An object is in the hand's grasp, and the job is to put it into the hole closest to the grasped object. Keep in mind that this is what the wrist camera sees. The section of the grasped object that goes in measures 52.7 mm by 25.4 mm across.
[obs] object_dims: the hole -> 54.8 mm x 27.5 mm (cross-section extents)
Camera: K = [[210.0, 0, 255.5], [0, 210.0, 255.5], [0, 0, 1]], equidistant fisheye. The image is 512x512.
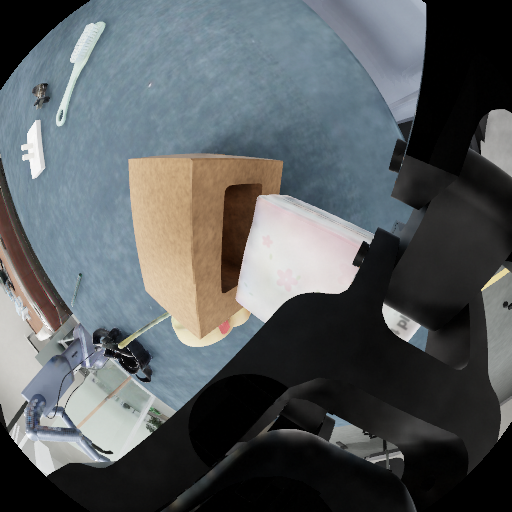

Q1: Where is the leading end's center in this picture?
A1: (258, 247)
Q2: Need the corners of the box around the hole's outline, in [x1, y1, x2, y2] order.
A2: [220, 181, 262, 296]
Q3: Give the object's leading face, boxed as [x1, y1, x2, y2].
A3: [231, 192, 286, 299]
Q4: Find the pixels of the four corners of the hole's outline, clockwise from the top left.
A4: (223, 186), (262, 181), (253, 275), (220, 296)
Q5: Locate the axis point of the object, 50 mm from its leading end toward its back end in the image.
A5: (356, 304)
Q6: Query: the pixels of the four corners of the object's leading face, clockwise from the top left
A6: (255, 193), (286, 192), (260, 282), (231, 299)
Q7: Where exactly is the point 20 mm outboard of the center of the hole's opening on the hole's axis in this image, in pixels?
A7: (275, 253)
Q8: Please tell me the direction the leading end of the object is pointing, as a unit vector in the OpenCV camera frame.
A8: [-0.76, -0.46, 0.45]
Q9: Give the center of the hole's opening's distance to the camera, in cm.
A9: 10.3 cm
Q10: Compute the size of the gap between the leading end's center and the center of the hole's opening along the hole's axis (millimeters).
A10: 10.4 mm
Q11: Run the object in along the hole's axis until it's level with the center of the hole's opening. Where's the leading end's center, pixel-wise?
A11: (240, 240)
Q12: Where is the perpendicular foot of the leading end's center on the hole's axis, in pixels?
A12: (258, 246)
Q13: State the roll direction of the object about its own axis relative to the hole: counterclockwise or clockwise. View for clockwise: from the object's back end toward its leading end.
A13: Clockwise
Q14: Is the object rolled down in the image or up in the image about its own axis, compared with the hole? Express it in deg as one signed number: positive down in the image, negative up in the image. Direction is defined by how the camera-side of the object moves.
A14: -3
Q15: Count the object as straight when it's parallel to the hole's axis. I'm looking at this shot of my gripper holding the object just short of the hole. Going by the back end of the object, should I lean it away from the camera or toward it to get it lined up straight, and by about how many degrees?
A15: Toward the camera, 2°
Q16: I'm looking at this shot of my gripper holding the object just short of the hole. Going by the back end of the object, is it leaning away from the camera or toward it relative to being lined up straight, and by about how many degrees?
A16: Away from the camera, 2°
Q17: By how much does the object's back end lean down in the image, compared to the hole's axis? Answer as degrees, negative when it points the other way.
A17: 7
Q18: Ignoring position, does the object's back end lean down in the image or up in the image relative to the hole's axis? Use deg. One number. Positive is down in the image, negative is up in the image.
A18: 7
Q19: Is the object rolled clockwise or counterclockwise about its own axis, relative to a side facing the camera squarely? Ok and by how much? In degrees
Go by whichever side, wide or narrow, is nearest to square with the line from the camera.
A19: Counterclockwise, 30°
